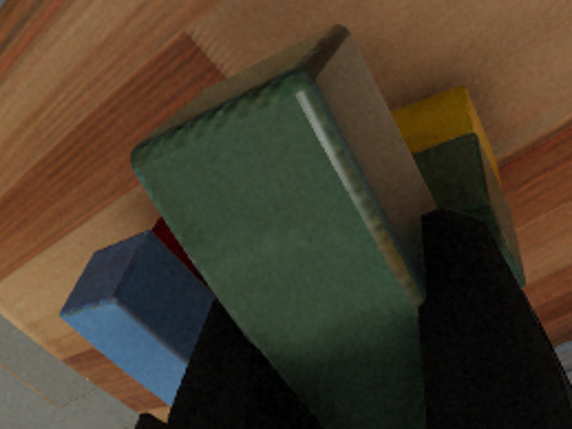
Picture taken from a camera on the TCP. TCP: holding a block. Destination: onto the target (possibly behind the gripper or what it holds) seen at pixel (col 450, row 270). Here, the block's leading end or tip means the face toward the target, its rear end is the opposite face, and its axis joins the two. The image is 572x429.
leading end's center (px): (380, 256)
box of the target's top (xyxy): [358, 202, 533, 324]
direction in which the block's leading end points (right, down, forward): [0.17, -0.30, 0.94]
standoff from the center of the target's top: 9 mm
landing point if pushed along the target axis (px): (381, 226)

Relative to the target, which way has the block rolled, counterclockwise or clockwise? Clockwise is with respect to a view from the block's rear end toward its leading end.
clockwise

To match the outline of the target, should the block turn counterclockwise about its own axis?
yes

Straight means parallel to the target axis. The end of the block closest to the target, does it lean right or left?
It leans right.

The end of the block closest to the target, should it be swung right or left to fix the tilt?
It should be swung left.

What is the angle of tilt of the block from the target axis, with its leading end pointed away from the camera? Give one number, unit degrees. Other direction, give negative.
11.0

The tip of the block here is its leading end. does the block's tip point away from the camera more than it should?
yes

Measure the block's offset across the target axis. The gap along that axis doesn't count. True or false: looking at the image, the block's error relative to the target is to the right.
False

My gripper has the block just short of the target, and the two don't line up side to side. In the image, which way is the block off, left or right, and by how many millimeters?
Left, 14 mm

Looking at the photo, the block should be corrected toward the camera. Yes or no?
No

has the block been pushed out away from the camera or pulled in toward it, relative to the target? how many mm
pulled in toward the camera, 14 mm
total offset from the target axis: 20 mm
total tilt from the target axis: 11.6°
